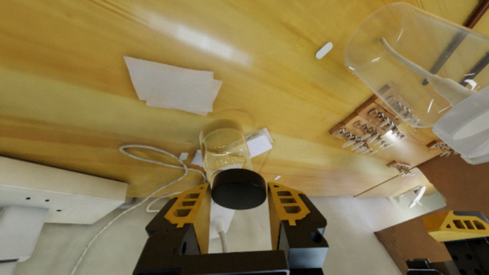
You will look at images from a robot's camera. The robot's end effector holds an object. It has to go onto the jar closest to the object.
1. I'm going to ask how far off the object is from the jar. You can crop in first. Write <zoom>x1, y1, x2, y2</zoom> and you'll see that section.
<zoom>200, 130, 300, 230</zoom>
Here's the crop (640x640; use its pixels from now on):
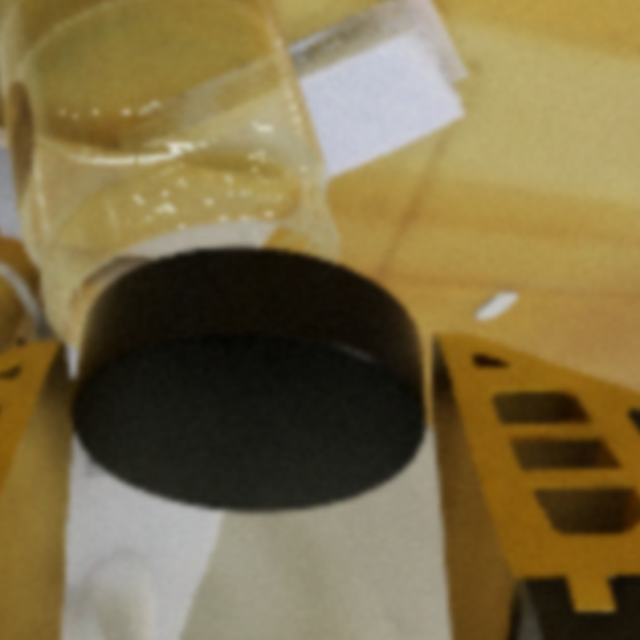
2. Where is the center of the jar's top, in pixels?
[198, 294]
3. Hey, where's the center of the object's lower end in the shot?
[252, 345]
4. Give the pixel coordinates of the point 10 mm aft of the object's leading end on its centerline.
[249, 409]
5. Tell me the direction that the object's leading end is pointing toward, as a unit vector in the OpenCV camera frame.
[0.02, -0.70, 0.72]
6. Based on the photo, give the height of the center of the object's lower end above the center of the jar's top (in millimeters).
11.6
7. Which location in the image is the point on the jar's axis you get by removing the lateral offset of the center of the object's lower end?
[215, 365]
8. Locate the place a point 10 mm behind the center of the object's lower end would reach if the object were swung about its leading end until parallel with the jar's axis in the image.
[269, 411]
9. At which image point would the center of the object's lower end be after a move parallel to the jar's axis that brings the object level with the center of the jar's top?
[234, 275]
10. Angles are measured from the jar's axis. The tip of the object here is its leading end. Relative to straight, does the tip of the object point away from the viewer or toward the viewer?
away
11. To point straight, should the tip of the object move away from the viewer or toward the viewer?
toward
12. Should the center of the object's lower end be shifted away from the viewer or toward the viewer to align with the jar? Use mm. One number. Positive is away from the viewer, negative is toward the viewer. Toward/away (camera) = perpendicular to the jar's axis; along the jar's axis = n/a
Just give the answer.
3.3
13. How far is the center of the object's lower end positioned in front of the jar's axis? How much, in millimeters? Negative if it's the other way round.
3.3
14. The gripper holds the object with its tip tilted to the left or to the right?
The tip is tilted to the right.
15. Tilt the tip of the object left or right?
Left
